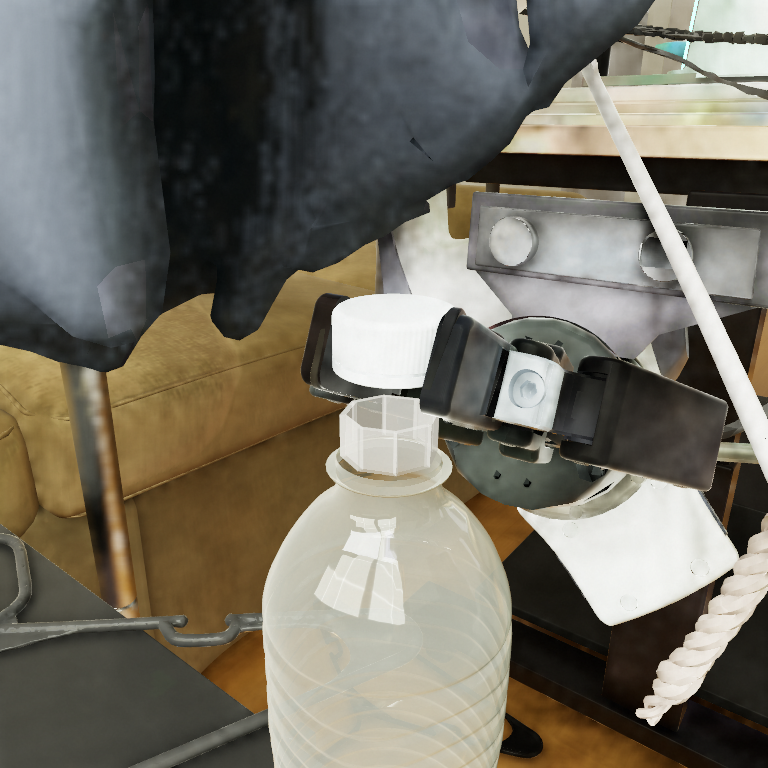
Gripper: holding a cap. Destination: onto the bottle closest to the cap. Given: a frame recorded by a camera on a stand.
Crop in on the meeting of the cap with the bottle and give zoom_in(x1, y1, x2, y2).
zoom_in(310, 250, 520, 460)
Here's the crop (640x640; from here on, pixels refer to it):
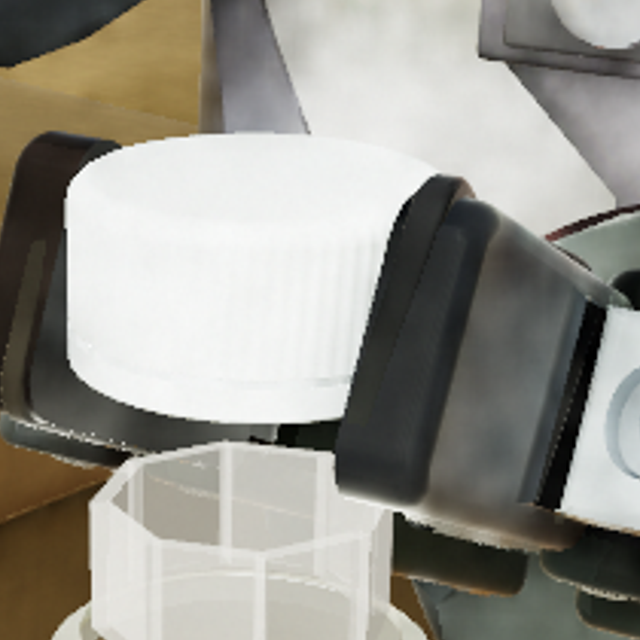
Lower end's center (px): x=258, y=355

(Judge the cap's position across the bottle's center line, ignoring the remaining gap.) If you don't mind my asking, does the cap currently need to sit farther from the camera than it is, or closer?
closer
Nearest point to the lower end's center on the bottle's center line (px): x=245, y=363
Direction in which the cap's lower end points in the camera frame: [-0.01, 0.93, 0.36]
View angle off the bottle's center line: 67 deg
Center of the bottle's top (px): x=243, y=495
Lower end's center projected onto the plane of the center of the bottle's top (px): x=256, y=487
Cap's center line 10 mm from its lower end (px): x=260, y=228
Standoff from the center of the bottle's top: 10.8 mm
